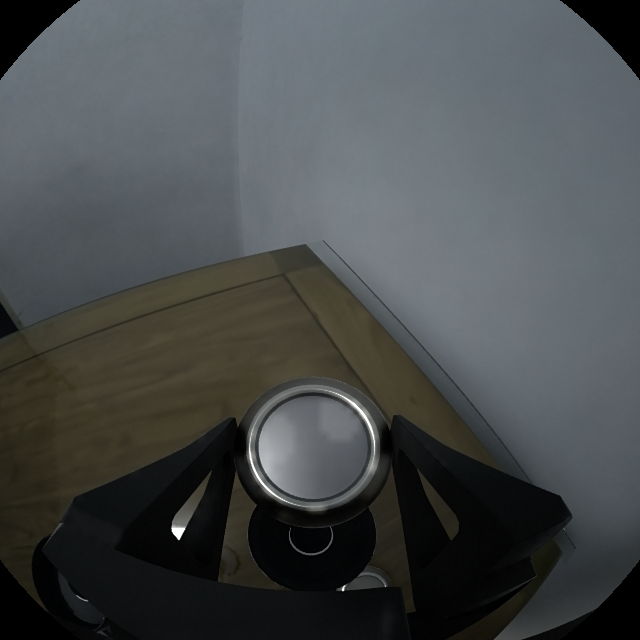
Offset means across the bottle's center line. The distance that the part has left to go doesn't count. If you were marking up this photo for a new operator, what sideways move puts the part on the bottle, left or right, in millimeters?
Right, 1.8 mm

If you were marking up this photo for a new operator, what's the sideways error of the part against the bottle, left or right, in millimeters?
Left, 1.8 mm

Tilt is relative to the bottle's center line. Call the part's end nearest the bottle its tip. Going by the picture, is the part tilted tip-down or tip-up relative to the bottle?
tip-up

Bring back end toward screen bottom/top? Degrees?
Toward screen top, 6°

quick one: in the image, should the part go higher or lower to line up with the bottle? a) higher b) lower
b

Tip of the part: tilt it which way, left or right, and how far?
4° to the left

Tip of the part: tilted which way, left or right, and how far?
4° to the right

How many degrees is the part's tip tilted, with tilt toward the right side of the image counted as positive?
4°
